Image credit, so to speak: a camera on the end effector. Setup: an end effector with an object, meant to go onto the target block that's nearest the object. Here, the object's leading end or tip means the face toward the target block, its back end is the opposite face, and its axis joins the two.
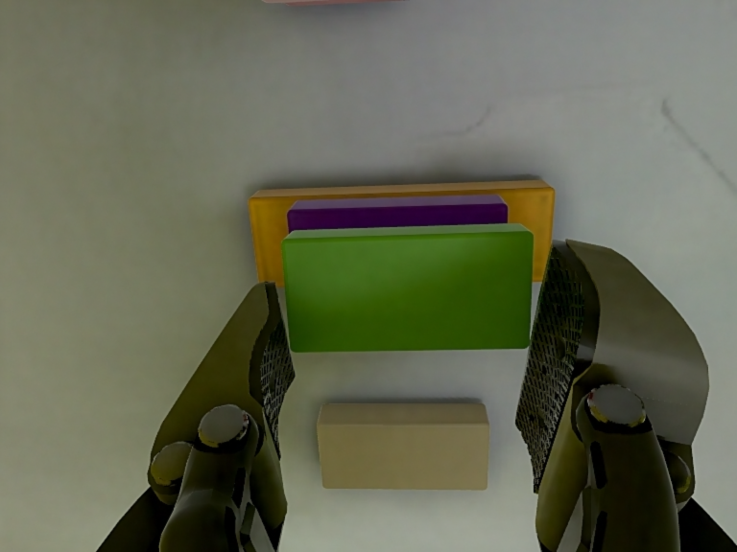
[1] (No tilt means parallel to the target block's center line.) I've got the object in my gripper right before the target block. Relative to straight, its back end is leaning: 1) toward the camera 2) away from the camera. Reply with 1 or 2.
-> 1
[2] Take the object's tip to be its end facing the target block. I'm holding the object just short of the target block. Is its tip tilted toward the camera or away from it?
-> Away from the camera.
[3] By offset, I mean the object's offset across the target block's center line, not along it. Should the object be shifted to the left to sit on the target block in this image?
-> Yes
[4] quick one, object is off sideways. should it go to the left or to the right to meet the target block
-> to the left
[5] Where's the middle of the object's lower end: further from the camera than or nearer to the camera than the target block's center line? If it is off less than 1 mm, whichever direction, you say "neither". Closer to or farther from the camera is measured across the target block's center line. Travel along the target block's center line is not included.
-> Further
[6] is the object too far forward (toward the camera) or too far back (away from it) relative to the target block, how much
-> too far back, 3.2 mm
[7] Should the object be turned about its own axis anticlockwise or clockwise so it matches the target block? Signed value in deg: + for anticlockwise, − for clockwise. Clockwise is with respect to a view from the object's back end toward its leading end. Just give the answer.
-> 0
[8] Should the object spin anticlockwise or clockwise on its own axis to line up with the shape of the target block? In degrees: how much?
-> 0°
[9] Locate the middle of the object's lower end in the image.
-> (406, 281)
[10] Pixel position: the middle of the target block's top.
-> (396, 259)
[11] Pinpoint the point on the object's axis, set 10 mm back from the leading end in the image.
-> (406, 292)
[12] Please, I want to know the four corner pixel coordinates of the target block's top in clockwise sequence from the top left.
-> (284, 209), (510, 203), (504, 306), (294, 309)
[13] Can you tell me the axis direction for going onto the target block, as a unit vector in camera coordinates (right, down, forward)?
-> [0.06, -0.37, 0.93]
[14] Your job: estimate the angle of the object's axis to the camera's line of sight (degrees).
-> 16°
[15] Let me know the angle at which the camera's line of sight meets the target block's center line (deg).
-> 20°
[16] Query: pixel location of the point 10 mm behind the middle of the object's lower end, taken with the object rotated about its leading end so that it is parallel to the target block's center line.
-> (406, 296)
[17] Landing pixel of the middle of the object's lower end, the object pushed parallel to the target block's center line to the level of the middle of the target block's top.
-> (406, 270)
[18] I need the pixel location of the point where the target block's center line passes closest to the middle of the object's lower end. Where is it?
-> (396, 269)
